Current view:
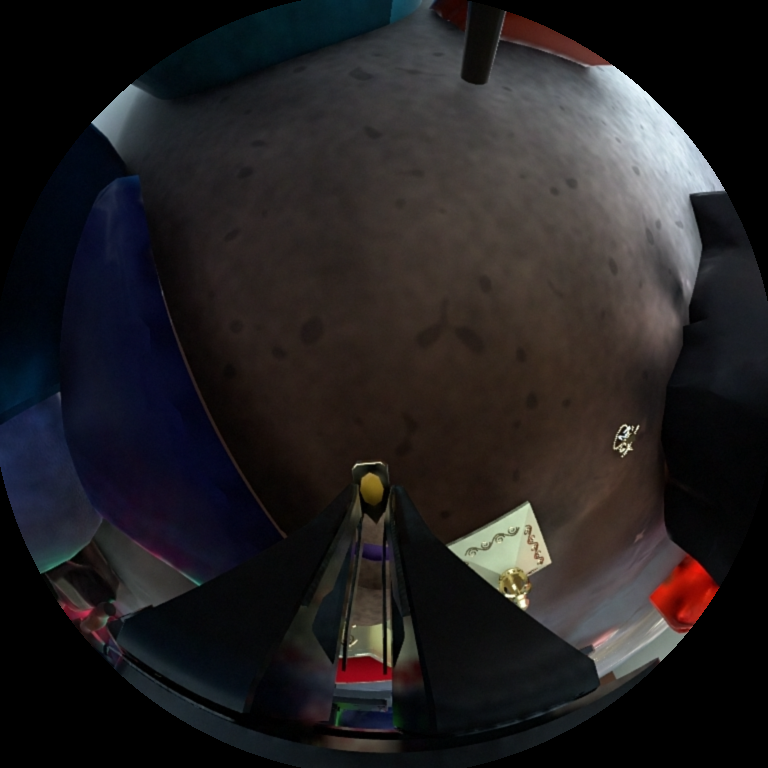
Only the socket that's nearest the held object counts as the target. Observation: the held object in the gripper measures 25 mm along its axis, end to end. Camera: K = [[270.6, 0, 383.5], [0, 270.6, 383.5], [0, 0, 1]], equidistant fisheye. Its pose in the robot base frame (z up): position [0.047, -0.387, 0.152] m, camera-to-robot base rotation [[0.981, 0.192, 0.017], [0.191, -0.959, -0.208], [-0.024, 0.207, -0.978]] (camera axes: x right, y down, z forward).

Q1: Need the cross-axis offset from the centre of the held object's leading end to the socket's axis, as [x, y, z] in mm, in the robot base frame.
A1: [2.8, 0.0, -7.3]

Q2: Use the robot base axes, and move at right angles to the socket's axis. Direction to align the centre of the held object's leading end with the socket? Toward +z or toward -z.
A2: -z

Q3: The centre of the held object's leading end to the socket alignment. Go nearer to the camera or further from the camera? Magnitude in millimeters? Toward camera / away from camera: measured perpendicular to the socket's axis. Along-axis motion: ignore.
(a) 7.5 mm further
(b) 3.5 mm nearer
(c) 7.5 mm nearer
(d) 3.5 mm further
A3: a

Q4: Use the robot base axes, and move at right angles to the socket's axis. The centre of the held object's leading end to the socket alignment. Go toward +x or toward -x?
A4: +x

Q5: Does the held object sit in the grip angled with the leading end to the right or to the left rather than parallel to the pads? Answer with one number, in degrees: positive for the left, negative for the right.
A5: -7.2

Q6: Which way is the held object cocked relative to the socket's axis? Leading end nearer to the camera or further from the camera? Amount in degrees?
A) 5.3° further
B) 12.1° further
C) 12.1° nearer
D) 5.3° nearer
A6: D

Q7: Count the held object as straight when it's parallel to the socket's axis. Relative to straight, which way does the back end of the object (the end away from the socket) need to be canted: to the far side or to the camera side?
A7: Camera side

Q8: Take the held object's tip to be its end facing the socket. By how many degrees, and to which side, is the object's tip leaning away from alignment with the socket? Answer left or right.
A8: 17.1 degrees, right

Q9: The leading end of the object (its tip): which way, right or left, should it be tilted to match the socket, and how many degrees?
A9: Left, 17.1°

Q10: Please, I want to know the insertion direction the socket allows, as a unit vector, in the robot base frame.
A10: [0.00, -1.00, 0.00]

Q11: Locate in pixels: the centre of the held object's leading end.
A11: [376, 523]

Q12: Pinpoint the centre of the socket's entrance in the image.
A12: [373, 552]

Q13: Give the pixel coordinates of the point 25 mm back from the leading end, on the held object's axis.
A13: [369, 461]

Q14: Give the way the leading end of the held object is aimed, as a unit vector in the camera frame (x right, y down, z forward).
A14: [0.09, 0.99, 0.08]

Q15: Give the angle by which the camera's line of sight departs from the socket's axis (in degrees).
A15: 42.6°

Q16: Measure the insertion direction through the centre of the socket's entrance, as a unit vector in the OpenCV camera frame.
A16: [-0.19, 0.96, 0.21]

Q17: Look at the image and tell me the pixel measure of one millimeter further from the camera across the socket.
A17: 1.6

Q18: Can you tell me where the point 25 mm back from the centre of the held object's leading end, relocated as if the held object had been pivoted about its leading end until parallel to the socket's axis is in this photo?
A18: [390, 466]

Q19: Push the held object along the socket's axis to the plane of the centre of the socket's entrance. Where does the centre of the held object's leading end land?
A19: [366, 563]
